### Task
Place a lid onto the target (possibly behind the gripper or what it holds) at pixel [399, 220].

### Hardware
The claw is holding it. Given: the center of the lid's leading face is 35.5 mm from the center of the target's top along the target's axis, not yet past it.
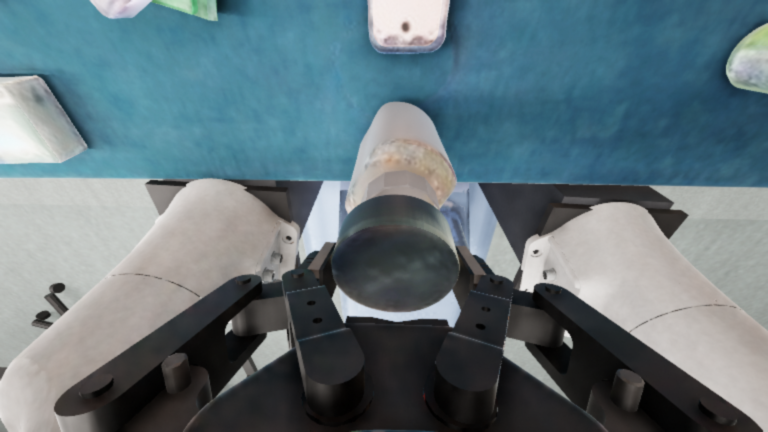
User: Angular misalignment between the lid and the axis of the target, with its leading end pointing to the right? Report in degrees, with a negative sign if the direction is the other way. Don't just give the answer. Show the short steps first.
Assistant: Leading end at [395, 241]
20 mm back along its center line: [394, 268]
If it were straight, that would be at [395, 268]
The difference has a component of 0.9 px to the left
At about 2.04 px/mm, that's 0.9 / 2.04 = 0.4 mm
Its rear end leans asin(0.4 / 20) = 1° that way, so its leading end points to the right
Final answer: +1
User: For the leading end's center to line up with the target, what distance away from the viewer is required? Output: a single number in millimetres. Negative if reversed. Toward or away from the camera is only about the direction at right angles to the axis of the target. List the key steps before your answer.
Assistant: Leading end at [395, 241], target at [399, 220]
Gap along the axis ≈ 35.5 mm
Pushed straight on, it lands at [394, 206]
Its miss has a component of 14.6 px toward the viewer
Scale that way ≈ 1.24 px/mm
Offset = 14.6 / 1.24 = 11.8 mm
Final answer: +11.8
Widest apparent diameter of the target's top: 81 px
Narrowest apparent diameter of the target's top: 65 px
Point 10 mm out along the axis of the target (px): [400, 229]
